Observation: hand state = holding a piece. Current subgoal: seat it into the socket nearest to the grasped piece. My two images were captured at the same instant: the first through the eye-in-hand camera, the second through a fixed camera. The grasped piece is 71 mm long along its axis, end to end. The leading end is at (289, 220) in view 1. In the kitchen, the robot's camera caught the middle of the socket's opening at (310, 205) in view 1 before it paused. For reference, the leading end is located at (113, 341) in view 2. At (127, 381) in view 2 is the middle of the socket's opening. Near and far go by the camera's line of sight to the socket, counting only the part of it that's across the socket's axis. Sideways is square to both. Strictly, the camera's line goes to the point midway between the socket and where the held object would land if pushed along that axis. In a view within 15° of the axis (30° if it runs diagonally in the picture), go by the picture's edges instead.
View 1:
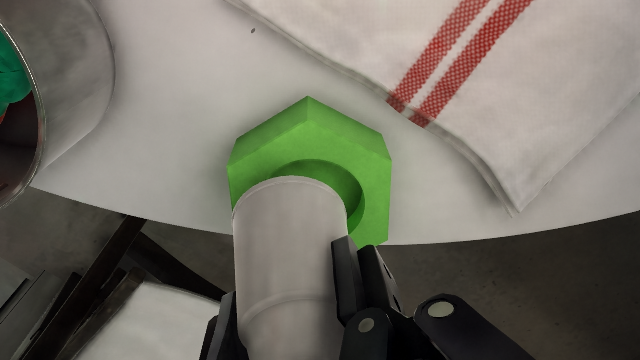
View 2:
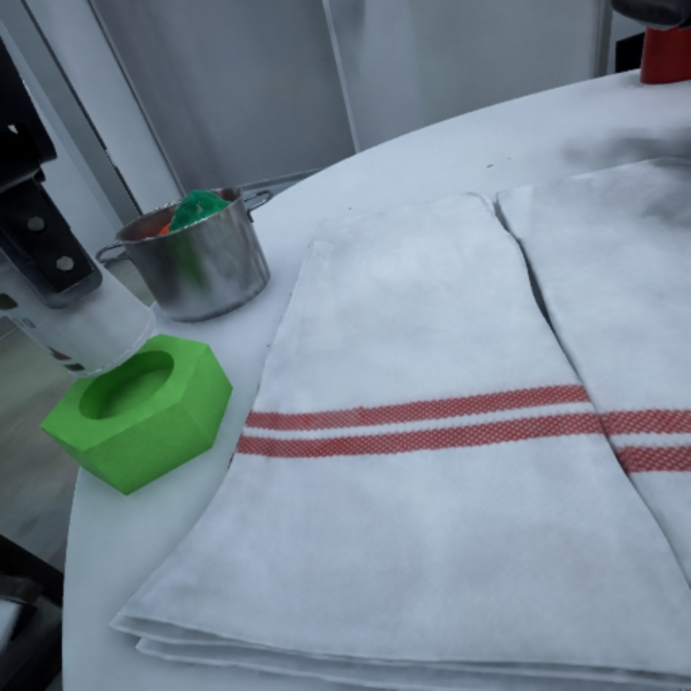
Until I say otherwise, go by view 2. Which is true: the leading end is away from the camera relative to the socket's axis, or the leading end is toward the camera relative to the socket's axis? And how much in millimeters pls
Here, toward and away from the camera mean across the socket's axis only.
7 mm away

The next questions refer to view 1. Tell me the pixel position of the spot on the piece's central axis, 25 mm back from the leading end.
(292, 264)

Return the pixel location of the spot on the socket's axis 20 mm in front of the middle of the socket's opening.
(310, 230)

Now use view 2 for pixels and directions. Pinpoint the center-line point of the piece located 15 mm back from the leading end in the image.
(90, 318)

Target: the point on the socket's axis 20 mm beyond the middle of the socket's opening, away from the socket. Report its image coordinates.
(102, 349)

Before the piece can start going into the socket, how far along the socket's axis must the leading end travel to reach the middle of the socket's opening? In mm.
18 mm

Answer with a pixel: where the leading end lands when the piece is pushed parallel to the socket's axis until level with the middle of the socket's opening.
(134, 369)

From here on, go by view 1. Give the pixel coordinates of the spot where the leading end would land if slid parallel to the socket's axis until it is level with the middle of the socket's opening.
(291, 198)

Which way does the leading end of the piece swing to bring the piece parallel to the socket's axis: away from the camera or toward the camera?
Away

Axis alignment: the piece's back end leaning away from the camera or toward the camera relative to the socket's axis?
Away
